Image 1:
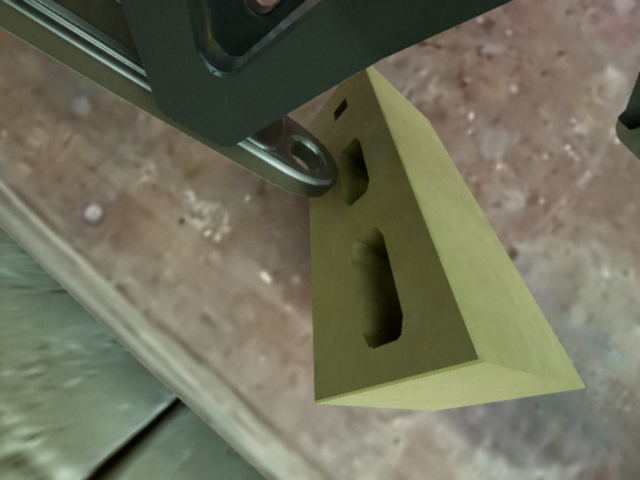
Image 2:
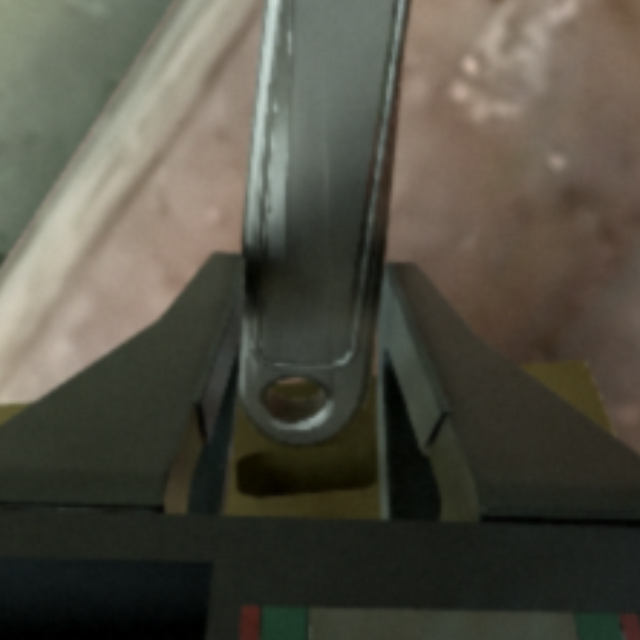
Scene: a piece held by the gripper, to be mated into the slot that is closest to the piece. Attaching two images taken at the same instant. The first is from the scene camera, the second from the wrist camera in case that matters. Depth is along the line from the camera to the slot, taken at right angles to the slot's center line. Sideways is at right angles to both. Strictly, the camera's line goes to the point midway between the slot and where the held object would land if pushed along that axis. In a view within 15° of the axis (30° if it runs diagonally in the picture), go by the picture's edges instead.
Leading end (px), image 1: (334, 181)
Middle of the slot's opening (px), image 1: (351, 170)
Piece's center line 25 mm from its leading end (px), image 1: (259, 133)
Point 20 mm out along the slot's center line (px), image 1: (294, 133)
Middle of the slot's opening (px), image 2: (310, 469)
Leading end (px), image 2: (297, 438)
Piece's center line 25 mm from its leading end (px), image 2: (307, 332)
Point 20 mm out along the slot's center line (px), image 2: (309, 388)
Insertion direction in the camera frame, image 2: [-0.04, 0.83, 0.55]
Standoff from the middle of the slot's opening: 2.5 mm
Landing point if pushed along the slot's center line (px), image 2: (297, 447)
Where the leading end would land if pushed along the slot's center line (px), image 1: (340, 185)

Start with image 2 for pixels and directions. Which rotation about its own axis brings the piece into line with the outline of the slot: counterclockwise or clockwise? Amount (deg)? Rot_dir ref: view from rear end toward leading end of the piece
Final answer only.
Counterclockwise, 5°

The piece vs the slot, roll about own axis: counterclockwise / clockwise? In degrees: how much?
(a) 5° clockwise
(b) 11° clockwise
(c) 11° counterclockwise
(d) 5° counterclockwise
a

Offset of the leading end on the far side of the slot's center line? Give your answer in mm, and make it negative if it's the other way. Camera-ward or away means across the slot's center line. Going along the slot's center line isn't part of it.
+5.1

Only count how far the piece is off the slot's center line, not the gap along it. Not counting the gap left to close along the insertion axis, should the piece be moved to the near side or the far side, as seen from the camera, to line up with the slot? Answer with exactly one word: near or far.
near

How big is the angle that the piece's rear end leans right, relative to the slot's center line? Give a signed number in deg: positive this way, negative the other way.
+4

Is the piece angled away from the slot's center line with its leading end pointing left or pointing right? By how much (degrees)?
Left, 4°

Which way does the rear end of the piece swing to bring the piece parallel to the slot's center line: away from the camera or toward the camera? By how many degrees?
Toward, 1°
